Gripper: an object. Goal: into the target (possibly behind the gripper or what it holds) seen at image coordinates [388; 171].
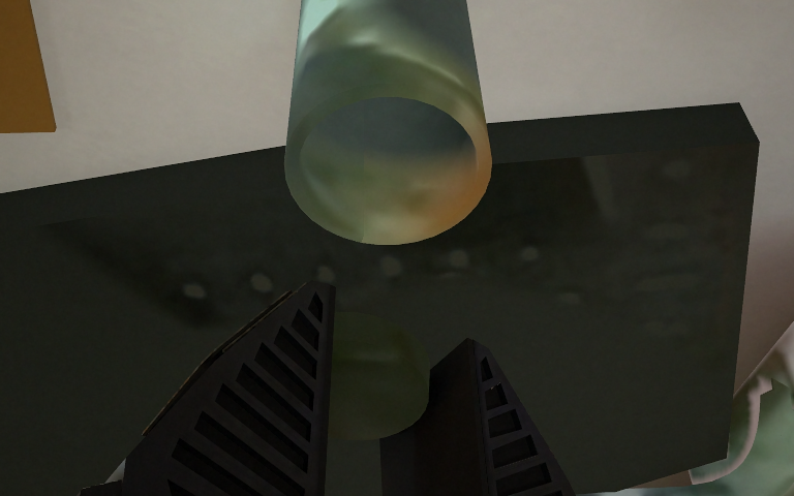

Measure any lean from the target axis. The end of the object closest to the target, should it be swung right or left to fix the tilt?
It should be swung left.
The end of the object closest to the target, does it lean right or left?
It leans right.
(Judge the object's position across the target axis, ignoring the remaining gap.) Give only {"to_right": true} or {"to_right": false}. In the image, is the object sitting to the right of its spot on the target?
{"to_right": false}
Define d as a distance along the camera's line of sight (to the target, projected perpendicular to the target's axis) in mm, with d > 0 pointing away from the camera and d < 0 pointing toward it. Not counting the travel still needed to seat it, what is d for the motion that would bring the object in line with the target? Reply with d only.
-15.1
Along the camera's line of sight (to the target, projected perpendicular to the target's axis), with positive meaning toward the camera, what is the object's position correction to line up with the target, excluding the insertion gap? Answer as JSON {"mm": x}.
{"mm": 15.1}
